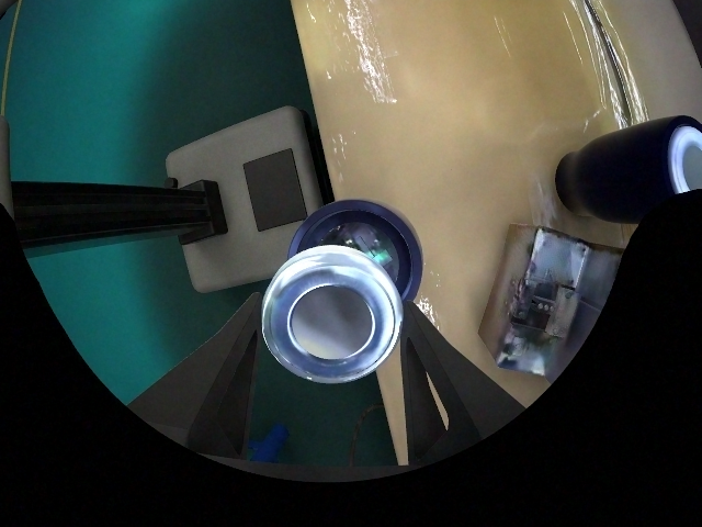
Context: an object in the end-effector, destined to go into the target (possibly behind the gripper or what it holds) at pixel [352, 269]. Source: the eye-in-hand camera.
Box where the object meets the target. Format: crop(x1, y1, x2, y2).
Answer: crop(230, 90, 530, 390)
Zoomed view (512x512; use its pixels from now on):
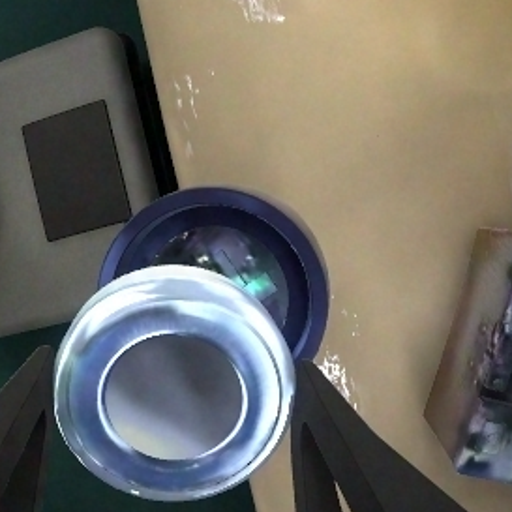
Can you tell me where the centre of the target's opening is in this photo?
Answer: [209, 306]
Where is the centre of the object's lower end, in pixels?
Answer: [173, 377]
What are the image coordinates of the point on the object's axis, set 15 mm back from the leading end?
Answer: [174, 401]
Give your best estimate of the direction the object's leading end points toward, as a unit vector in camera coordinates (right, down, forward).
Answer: [-0.06, -0.25, 0.97]
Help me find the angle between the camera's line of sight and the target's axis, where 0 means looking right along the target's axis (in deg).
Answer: 12 degrees
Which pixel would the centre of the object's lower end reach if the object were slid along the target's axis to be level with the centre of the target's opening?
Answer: [191, 351]
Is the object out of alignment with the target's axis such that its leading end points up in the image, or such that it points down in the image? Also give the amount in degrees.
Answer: Up, 6 degrees
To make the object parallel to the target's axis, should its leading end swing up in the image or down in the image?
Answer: Down
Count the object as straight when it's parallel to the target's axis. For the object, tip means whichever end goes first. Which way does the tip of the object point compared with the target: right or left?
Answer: Left
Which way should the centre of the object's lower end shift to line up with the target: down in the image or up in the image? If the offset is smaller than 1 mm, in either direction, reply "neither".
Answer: Up
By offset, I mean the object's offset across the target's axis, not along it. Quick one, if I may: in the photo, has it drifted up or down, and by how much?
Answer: Down, 14.3 mm
